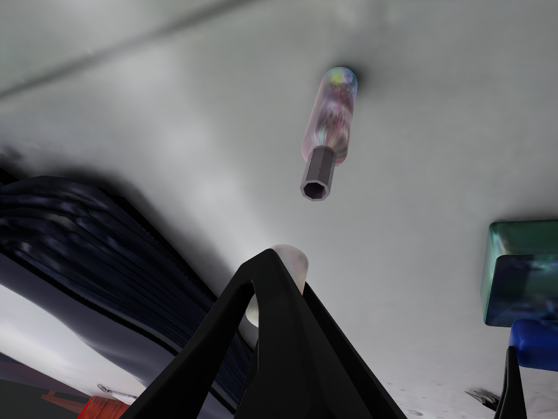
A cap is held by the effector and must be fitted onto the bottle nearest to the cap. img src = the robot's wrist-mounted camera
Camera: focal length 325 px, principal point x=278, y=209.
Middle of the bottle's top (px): x=314, y=190
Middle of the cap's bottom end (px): x=287, y=257
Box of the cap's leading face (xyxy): [265, 242, 309, 271]
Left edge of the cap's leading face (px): x=265, y=252
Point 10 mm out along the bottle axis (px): x=310, y=207
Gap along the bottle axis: 31.6 mm
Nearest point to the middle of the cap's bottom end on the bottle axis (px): x=300, y=250
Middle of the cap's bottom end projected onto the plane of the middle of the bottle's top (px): x=302, y=199
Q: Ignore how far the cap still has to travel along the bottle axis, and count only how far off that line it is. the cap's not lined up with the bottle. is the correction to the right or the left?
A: to the right
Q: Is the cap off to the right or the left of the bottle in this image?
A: The left
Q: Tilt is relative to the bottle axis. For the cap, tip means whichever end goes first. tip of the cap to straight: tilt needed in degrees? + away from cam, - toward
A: -3°
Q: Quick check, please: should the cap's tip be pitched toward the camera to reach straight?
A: Yes
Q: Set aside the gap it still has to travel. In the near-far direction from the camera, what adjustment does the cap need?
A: Move it nearer the camera.
